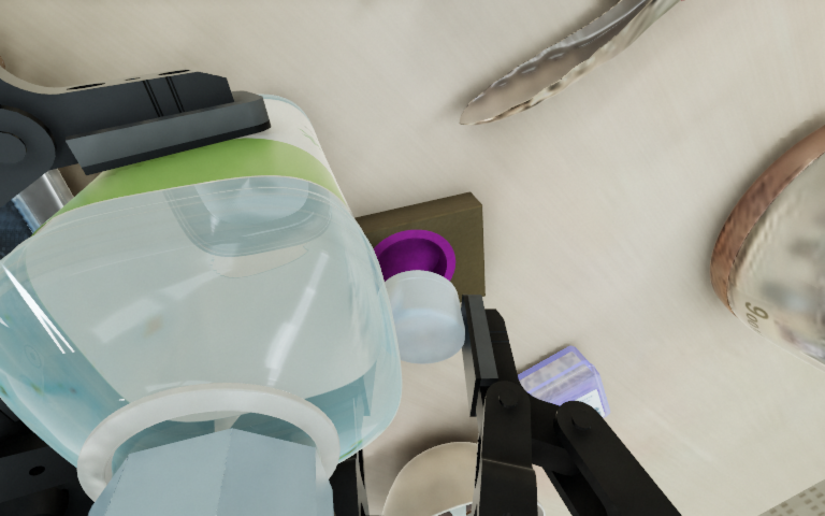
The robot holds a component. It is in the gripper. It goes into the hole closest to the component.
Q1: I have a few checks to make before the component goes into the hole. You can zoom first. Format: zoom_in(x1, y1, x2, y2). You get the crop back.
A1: zoom_in(290, 190, 510, 410)
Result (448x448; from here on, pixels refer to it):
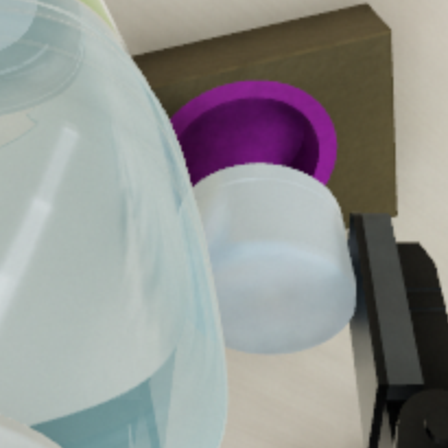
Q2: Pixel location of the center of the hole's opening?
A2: (245, 163)
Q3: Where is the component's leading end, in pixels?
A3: (259, 223)
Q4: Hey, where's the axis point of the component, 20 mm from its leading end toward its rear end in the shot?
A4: (259, 306)
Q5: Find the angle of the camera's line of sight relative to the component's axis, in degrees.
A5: 47 degrees
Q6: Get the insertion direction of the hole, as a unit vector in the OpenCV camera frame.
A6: [-0.22, -0.53, 0.82]
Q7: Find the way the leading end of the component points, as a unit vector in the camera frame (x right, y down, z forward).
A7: [0.02, -0.65, 0.76]
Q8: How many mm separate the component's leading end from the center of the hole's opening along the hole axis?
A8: 29 mm
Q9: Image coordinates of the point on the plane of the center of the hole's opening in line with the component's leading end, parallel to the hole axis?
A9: (230, 144)
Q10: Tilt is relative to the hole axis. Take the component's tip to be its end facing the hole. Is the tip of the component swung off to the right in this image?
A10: Yes.
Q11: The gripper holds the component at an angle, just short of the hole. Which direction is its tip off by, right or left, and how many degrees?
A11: Right, 15 degrees
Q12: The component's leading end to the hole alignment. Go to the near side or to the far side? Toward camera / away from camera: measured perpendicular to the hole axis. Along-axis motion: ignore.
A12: far side
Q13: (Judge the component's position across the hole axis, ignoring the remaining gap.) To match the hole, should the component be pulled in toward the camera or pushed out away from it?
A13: Pushed out
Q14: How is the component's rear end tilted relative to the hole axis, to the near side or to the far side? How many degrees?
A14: far side, 3 degrees
